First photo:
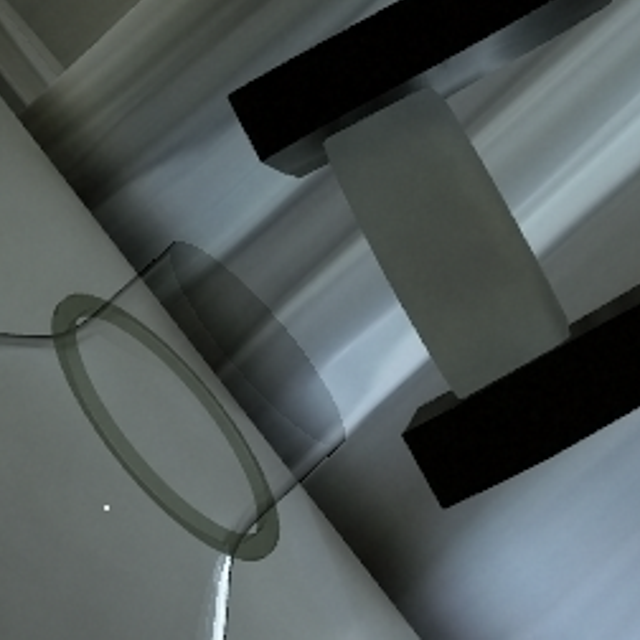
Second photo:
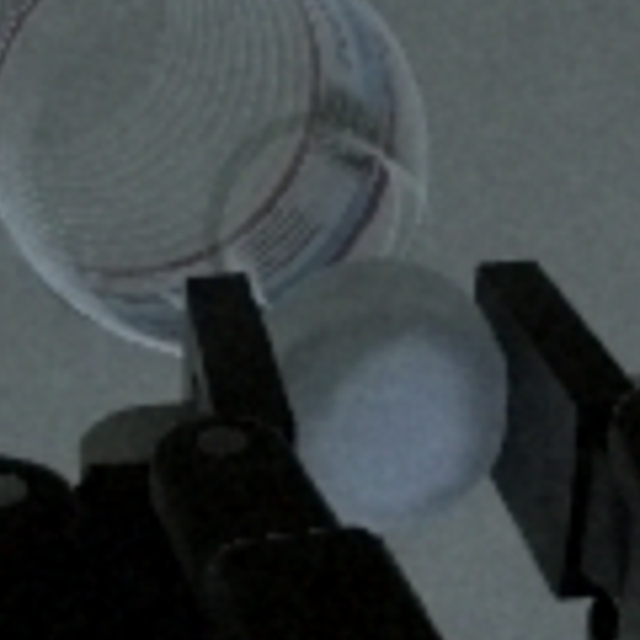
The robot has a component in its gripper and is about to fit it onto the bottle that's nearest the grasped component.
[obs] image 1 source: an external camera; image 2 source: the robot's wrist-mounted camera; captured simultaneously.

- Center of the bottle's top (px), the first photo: [258, 340]
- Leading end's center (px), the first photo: [393, 267]
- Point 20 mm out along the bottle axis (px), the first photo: [430, 185]
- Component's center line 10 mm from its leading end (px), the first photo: [486, 216]
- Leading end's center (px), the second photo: [367, 374]
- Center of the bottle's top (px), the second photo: [347, 248]
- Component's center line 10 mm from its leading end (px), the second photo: [384, 417]
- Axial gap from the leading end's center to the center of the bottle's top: 12 mm
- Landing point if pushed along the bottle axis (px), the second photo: [327, 338]
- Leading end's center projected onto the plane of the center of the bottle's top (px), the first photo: [301, 349]
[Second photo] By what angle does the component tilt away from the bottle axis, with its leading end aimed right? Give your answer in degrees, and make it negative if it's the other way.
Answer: 12.6
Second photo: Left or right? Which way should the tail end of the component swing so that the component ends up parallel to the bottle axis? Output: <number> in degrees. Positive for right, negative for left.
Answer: 12.6
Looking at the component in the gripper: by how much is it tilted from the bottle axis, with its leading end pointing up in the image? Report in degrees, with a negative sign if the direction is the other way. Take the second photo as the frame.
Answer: 4.3
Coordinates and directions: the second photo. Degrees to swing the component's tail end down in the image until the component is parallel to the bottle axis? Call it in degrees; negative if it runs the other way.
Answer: -4.3
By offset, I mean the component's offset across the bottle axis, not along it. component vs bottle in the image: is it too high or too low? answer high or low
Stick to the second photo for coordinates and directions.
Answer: low
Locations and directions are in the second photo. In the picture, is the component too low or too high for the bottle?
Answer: It's too low in the picture.
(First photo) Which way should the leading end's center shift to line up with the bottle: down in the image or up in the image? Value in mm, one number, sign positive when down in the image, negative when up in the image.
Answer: -3
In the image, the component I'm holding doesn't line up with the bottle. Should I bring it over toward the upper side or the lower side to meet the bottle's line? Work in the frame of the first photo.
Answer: upper
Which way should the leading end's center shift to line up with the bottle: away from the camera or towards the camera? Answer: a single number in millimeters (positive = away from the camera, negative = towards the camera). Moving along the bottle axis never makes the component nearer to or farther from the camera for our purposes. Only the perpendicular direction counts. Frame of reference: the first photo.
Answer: -11
